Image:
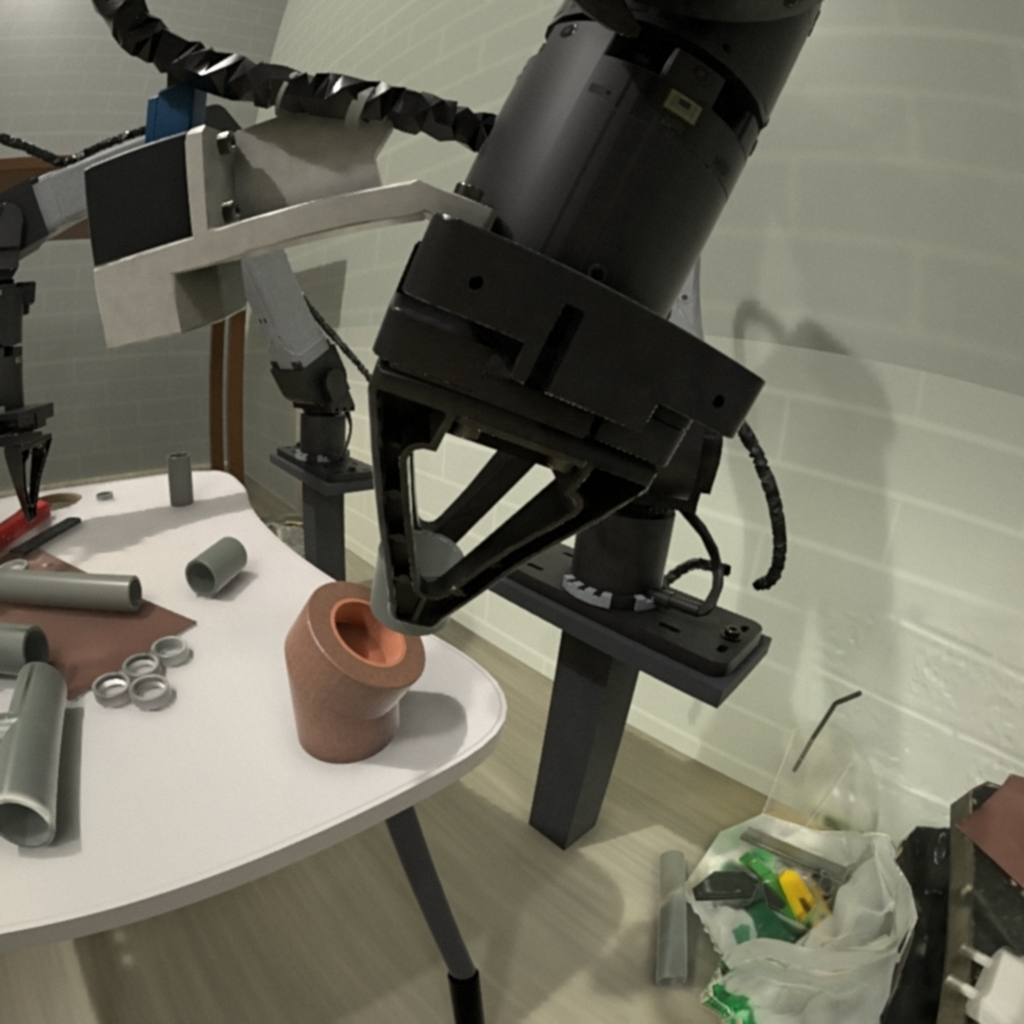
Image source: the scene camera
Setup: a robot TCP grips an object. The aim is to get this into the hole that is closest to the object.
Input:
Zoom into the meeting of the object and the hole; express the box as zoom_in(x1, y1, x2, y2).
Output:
zoom_in(230, 520, 530, 820)
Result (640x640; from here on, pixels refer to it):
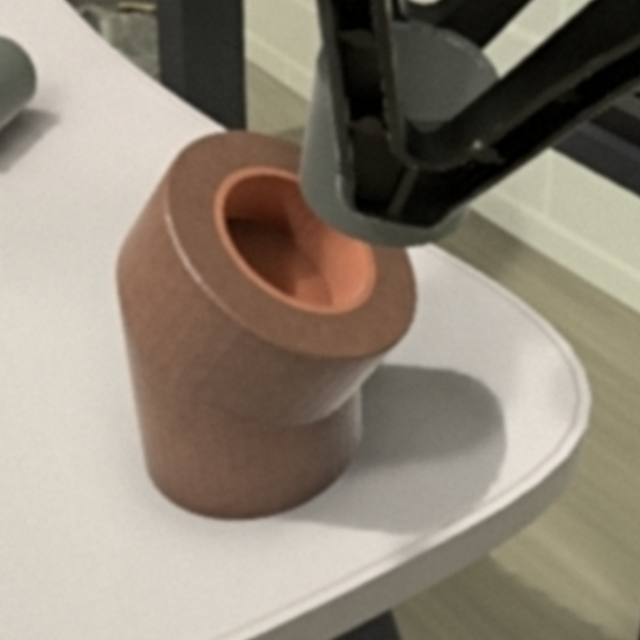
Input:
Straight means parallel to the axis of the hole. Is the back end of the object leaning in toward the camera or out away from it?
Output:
toward
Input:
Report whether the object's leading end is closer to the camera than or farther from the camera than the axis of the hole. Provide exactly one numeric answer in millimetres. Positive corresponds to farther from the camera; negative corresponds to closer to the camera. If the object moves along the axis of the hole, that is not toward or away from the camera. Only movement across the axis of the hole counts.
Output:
-17.3
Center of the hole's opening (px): (296, 237)
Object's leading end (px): (385, 187)
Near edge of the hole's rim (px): (262, 279)
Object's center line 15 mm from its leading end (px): (401, 109)
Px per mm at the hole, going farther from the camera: 3.5
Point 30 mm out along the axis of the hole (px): (384, 125)
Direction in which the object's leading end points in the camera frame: [-0.27, 0.84, 0.47]
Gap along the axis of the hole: 32.3 mm
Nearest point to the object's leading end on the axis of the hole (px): (391, 116)
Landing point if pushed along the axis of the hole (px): (284, 310)
